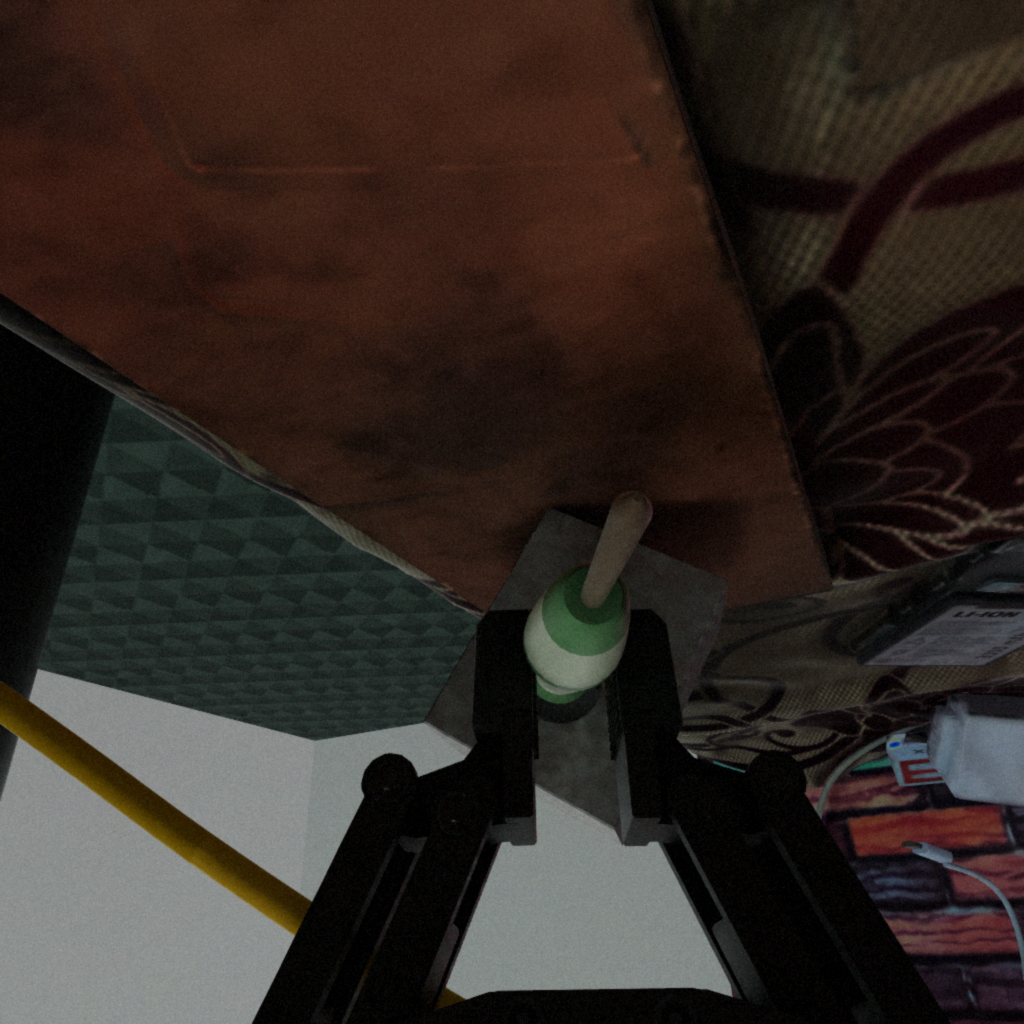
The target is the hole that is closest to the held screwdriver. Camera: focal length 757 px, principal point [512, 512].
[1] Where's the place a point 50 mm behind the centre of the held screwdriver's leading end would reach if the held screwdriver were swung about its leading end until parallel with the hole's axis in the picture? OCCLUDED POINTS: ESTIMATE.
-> [525, 585]
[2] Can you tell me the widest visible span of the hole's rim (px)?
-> 82 px
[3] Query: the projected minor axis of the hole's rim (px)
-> 80 px
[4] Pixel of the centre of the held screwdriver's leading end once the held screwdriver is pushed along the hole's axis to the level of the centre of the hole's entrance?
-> [561, 675]
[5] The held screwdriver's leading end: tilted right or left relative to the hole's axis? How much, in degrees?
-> Left, 3°
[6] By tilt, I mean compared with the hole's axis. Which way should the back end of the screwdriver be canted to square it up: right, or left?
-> It should be canted left.
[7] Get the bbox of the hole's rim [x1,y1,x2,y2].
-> [520, 642, 602, 723]
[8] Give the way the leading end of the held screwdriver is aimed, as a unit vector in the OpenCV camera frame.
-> [0.03, 0.27, 0.96]
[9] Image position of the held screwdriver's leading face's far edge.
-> [547, 639]
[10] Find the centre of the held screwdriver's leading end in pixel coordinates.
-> [559, 670]
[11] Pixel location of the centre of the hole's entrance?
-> [560, 681]
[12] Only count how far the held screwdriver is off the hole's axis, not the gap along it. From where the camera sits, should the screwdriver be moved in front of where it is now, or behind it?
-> in front
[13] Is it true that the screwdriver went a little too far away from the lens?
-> Yes
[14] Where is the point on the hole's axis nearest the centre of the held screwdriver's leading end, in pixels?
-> [558, 676]
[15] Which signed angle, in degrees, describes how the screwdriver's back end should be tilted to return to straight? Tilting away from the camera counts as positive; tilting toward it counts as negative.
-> +15°
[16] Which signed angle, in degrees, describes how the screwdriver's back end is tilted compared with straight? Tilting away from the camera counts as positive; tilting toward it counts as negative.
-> -15°
